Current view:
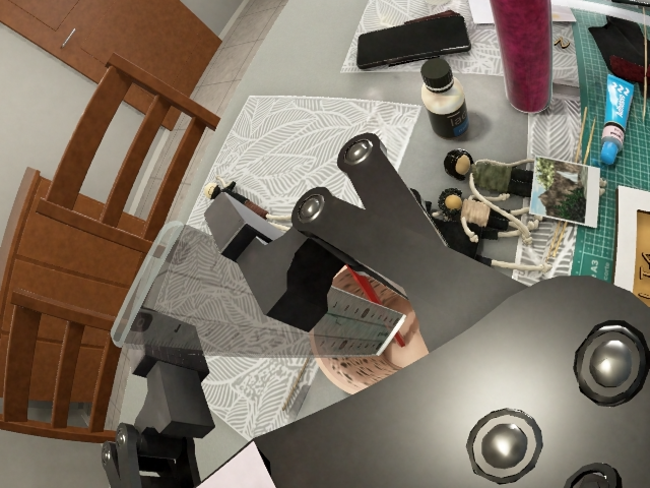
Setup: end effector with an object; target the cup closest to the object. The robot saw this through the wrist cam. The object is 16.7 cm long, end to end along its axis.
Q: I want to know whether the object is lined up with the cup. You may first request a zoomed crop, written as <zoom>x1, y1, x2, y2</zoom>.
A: <zoom>270, 228, 530, 488</zoom>
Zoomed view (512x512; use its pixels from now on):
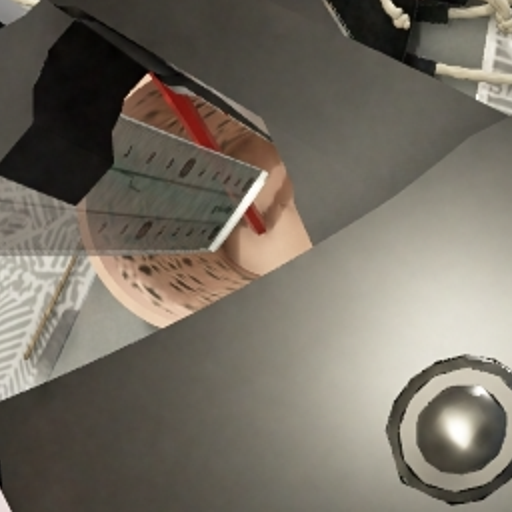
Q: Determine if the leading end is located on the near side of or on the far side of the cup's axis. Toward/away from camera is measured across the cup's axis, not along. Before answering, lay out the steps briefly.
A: Leading end at [241, 212], cup at [204, 192]
Gap along the axis ≈ 1.7 mm
Pushed straight in, it lands at [242, 212]
Its miss has a component of 40.3 px to the near side
Scale that way ≈ 3.03 px/mm
Offset = 40.3 / 3.03 = 13.3 mm
Final answer: near side
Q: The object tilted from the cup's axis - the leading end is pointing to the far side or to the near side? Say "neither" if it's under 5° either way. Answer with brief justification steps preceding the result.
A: Leading end at [241, 212]
50 mm back along its center line: [183, 204]
If it were straight, that would be at [185, 207]
The difference has a component of 3.3 px to the far side
At about 3.92 px/mm, that's 3.3 / 3.92 = 0.8 mm
Its rear end leans asin(0.8 / 50) = 1° that way, so its leading end points to the near side
Final answer: neither
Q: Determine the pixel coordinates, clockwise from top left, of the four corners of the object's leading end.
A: [265, 172], [269, 175], [216, 250], [212, 247]
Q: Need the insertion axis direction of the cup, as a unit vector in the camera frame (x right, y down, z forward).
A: [0.45, 0.27, 0.85]
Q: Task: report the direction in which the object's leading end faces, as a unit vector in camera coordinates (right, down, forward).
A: [0.46, 0.29, 0.84]
